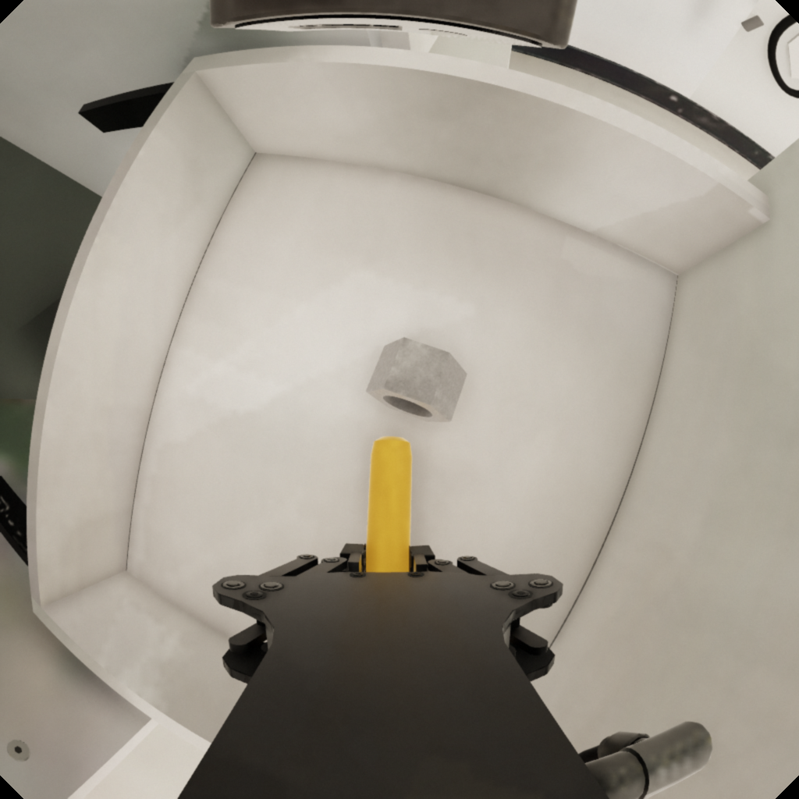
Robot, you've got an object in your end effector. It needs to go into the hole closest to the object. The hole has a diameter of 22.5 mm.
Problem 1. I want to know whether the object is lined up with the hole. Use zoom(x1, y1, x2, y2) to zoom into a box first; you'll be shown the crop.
zoom(210, 330, 480, 600)
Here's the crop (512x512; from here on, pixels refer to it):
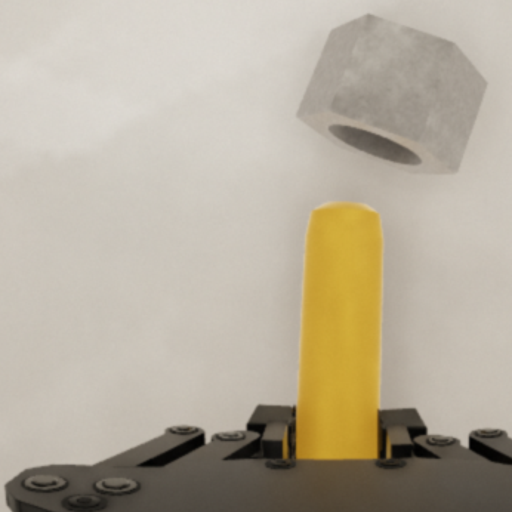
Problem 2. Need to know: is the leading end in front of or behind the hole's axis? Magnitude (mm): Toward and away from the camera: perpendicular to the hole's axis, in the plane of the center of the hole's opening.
6 mm behind
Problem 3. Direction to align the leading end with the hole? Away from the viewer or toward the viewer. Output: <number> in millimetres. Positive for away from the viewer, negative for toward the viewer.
-6
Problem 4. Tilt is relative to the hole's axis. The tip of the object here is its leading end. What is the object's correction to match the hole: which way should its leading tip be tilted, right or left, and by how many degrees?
Right, 18.6 degrees
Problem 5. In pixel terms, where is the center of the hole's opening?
(374, 145)
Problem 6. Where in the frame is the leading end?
(345, 204)
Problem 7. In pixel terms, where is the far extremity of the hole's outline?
(371, 154)
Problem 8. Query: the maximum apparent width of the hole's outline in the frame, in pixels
100
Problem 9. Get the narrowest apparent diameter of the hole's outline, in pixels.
21
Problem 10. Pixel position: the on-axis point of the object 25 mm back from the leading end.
(341, 313)
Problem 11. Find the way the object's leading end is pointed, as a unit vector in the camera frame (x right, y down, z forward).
[0.03, -0.97, 0.24]
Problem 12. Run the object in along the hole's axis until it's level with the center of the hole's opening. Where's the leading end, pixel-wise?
(367, 148)
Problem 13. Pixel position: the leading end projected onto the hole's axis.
(352, 204)
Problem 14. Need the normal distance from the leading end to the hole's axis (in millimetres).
6
